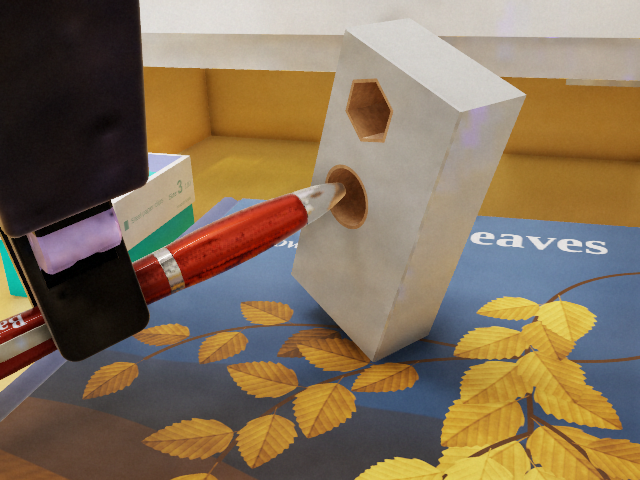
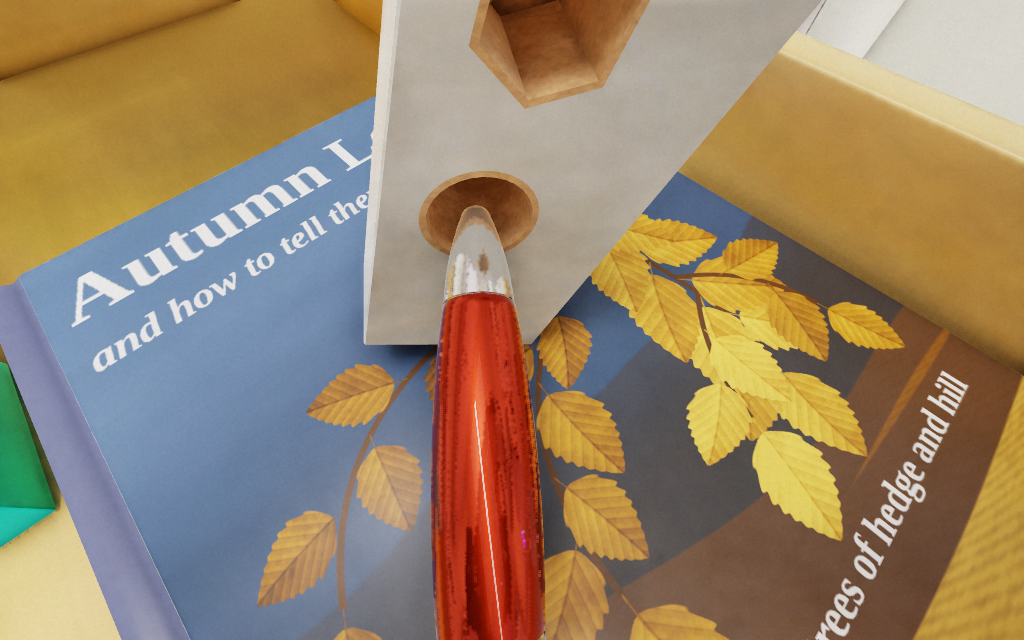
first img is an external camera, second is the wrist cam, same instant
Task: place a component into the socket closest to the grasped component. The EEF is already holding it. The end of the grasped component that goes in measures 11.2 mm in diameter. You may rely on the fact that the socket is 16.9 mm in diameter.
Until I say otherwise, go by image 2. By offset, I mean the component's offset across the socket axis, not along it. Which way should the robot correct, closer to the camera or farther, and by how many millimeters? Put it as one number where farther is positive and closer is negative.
+2.7 mm
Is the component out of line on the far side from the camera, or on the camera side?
On the camera side, 2.7 mm.
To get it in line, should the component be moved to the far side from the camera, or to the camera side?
To the far side from the camera, 2.7 mm.
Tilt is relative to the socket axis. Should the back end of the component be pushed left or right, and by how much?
Right, 7°
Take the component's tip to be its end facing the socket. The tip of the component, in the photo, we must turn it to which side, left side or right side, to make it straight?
left
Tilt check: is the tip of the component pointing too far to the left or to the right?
right
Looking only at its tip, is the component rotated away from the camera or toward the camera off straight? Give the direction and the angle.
Toward the camera, 11°
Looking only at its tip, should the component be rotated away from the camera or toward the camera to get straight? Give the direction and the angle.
Away from the camera, 11°
